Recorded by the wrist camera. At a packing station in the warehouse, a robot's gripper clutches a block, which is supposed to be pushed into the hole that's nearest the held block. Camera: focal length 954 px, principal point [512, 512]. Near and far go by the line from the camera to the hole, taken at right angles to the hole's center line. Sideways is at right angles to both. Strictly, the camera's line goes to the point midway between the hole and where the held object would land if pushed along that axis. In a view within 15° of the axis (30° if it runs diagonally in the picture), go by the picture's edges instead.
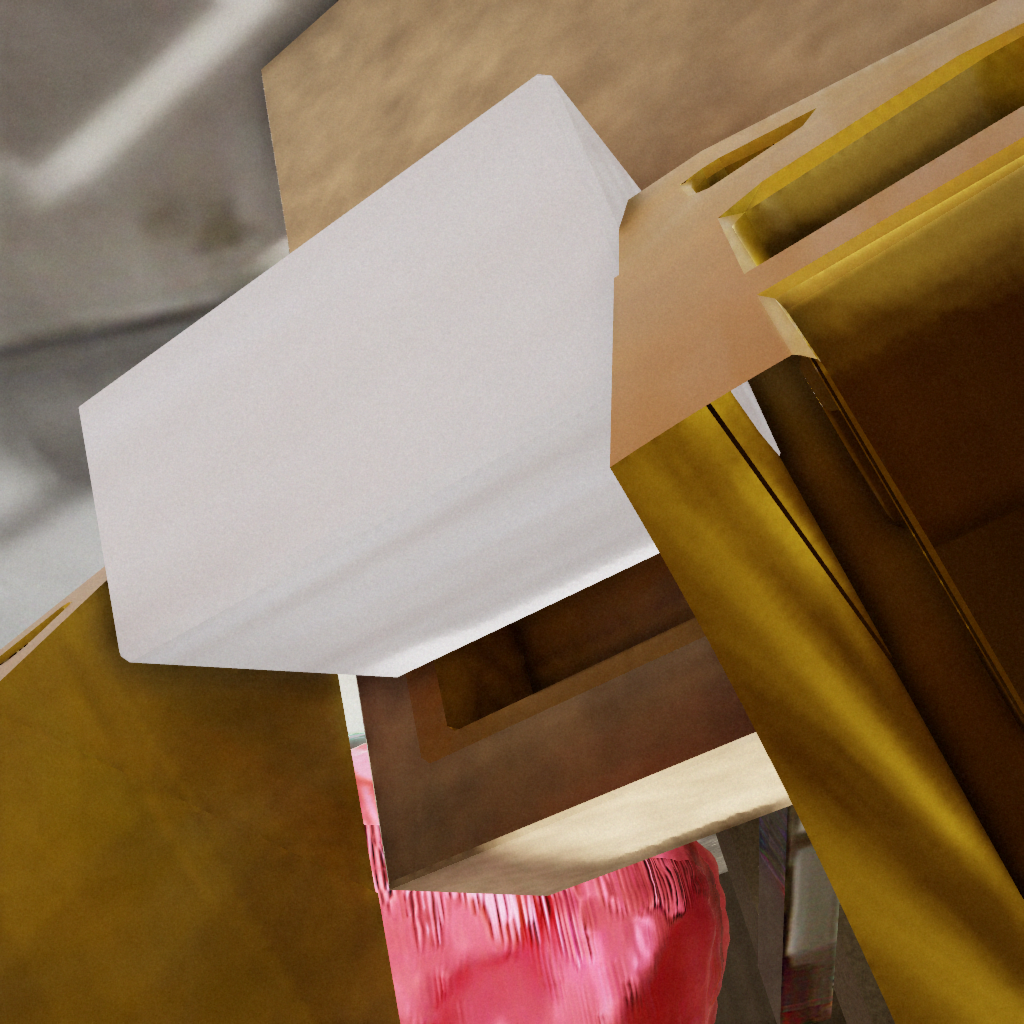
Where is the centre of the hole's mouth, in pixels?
[608, 530]

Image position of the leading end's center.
[545, 487]

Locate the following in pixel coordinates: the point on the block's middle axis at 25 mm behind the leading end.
[337, 394]

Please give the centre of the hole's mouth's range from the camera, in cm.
7.7 cm

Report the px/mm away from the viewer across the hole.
10.4

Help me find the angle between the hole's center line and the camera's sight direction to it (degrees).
34°

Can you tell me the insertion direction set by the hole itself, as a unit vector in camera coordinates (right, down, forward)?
[0.55, 0.33, 0.77]

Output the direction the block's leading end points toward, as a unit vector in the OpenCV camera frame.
[0.48, 0.18, 0.86]

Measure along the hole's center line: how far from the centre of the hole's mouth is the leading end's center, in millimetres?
6.4 mm

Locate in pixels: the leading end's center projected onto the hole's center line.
[568, 503]

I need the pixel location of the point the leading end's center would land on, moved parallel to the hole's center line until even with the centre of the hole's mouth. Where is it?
[586, 515]

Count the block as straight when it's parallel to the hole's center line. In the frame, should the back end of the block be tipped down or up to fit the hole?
up

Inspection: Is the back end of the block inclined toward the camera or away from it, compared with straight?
The back end is inclined 9° toward the camera.

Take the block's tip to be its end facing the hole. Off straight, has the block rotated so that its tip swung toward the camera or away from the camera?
Away from the camera

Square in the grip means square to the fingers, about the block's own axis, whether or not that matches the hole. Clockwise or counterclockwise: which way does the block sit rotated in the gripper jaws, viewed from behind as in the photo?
Clockwise

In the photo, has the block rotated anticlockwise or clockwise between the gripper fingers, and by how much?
It has rotated 2° clockwise between the fingers.

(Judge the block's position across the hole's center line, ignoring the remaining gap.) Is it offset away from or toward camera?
Away

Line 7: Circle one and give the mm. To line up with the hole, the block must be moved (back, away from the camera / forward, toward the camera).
Forward, toward the camera, 2.7 mm

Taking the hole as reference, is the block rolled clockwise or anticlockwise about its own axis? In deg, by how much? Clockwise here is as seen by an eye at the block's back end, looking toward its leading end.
Clockwise, 1°

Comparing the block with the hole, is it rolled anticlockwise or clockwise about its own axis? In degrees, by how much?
Clockwise, 1°
